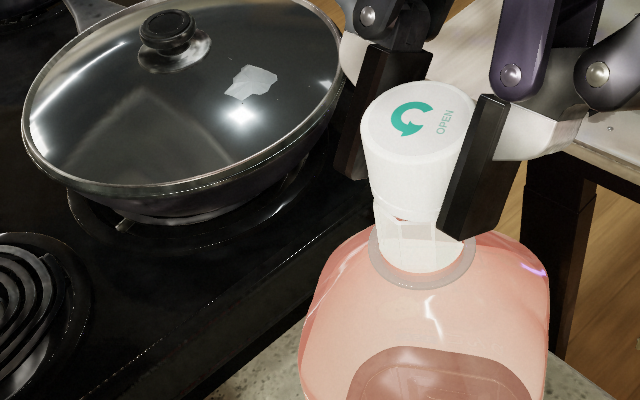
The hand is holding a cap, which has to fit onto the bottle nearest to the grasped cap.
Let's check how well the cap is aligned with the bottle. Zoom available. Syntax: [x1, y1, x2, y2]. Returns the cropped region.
[300, 90, 500, 290]
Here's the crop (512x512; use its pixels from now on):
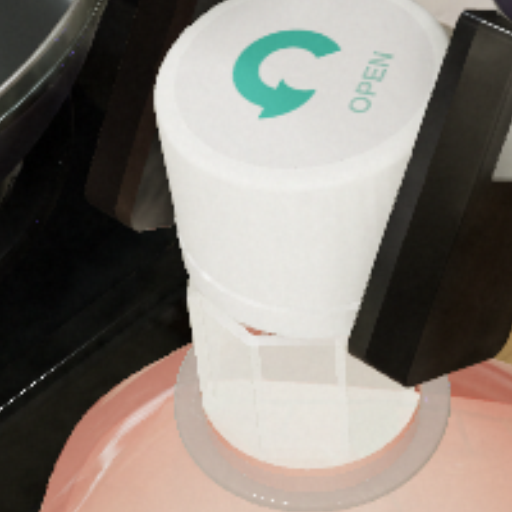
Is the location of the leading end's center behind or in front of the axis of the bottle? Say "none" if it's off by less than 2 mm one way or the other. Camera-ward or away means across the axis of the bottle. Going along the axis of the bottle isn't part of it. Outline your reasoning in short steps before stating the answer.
Leading end at (322, 224), bottle at (300, 261)
Gap along the axis ≈ 4.3 mm
Pushed straight on, it lands at (323, 251)
Its miss has a component of 8.6 px away from the viewer
Scale that way ≈ 6.53 px/mm
Offset = 8.6 / 6.53 = 1.3 mm
Answer: none
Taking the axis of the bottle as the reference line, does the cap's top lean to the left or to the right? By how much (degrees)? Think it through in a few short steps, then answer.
Leading end at (322, 224)
20 mm back along its center line: (306, 94)
If it were straight, that would be at (313, 85)
The difference has a component of 8.4 px to the left
At about 10.03 px/mm, that's 8.4 / 10.03 = 0.8 mm
Its top leans asin(0.8 / 20) = 2° that way, so its leading end points to the right
Answer: left, 2°
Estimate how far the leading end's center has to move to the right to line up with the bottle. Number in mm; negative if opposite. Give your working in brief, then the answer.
Leading end at (322, 224), bottle at (300, 261)
Gap along the axis ≈ 4.3 mm
Pushed straight on, it lands at (323, 251)
Its miss has a component of 23.9 px to the right
Scale that way ≈ 9.12 px/mm
Offset = 23.9 / 9.12 = 2.6 mm
Answer: -2.6
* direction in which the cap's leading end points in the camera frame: [0.20, 0.63, 0.75]
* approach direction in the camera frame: [0.15, 0.68, 0.72]
